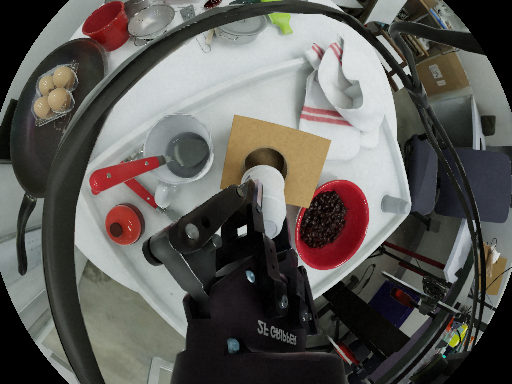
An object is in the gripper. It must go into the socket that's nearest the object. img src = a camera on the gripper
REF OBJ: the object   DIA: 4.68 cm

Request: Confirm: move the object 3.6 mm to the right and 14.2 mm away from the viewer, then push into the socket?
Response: Not yet. That move goes the wrong way. Swing the object's rear end 9° toward the viewer, pivoting on its leading end. Shift the object 3.6 mm to the right and 14.2 mm toward the viewer. Then push it straight in.
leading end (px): (262, 184)
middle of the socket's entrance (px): (265, 169)
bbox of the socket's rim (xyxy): [242, 147, 287, 190]
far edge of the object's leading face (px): (263, 202)
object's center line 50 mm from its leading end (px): (263, 212)
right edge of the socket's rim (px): (287, 168)
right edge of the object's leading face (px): (284, 183)
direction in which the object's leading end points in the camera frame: [0.01, -0.51, 0.86]

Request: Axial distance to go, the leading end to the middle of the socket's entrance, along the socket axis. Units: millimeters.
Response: Can't tell exactly at this size: probably 0 to 21 mm. A closer look would help.
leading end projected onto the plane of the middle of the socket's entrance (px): (262, 182)
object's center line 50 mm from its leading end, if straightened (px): (263, 205)
